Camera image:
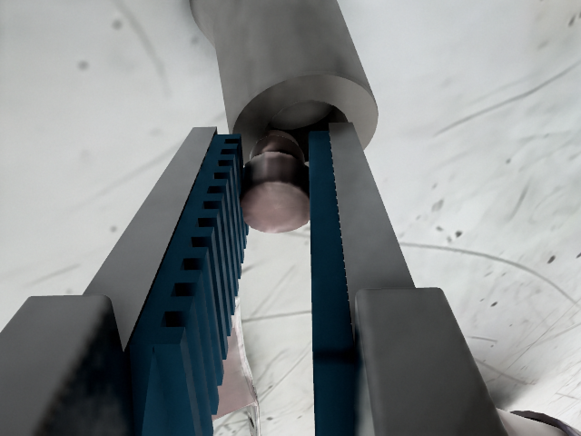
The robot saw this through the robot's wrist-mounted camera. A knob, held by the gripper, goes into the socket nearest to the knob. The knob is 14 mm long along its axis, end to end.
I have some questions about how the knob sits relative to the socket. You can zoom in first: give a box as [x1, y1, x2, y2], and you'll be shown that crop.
[140, 30, 390, 280]
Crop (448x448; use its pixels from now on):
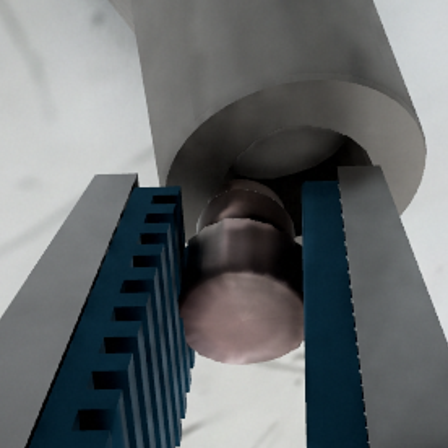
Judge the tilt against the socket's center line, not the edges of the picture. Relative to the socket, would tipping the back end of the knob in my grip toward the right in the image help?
Yes
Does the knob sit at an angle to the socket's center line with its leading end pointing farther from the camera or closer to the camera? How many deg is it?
Farther, 10°
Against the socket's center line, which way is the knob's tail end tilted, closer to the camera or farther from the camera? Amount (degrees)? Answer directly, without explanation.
Closer, 10°
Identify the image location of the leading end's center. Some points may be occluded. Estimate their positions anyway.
(245, 210)
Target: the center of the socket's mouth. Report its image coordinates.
(296, 185)
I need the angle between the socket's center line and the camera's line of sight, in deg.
47°
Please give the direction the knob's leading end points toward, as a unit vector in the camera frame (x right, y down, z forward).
[0.01, -0.72, 0.69]
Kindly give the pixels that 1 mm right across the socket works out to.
11.0
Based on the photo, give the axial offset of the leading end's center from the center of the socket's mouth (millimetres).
2.0 mm
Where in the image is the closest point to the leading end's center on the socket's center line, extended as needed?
(300, 201)
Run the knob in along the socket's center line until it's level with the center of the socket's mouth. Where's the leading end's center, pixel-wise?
(241, 194)
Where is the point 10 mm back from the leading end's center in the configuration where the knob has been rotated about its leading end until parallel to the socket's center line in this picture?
(264, 296)
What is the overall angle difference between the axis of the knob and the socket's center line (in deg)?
13°
